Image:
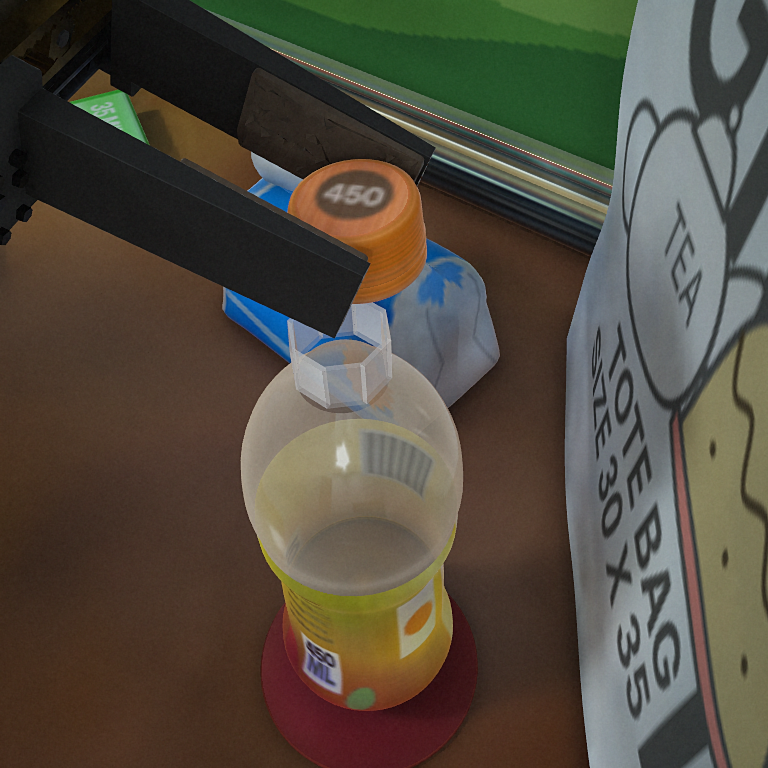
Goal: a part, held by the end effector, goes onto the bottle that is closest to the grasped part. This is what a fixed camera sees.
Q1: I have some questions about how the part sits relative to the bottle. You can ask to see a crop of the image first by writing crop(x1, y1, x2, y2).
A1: crop(240, 180, 500, 440)
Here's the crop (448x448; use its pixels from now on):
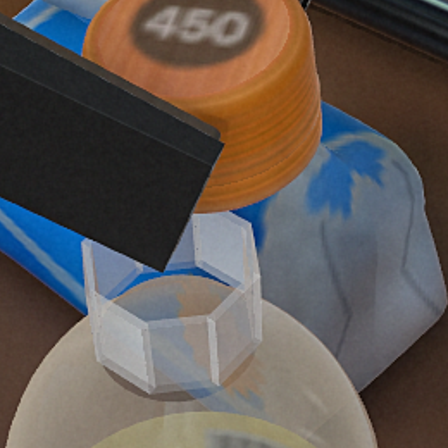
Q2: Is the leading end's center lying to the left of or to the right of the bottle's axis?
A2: Right
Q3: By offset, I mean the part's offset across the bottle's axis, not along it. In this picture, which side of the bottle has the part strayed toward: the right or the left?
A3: It has strayed toward the right.
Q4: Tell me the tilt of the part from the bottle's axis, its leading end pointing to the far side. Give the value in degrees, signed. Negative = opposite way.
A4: -0.5
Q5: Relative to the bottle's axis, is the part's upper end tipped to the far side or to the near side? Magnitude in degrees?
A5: 0.5 degrees to the far side
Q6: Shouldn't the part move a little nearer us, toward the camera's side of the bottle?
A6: Yes
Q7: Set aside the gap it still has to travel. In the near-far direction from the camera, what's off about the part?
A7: It's too far from the camera.
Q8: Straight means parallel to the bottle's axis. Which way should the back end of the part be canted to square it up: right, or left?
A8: It should be canted right.
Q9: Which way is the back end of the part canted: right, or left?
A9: It's canted left.
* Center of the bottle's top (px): (169, 259)
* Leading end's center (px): (210, 133)
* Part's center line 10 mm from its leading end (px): (202, 80)
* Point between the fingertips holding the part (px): (244, 104)
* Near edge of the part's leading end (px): (218, 214)
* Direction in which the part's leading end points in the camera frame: [0.10, 0.61, 0.78]
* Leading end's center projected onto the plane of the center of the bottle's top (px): (214, 189)
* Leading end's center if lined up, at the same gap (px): (164, 204)
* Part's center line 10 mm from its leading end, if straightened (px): (207, 80)
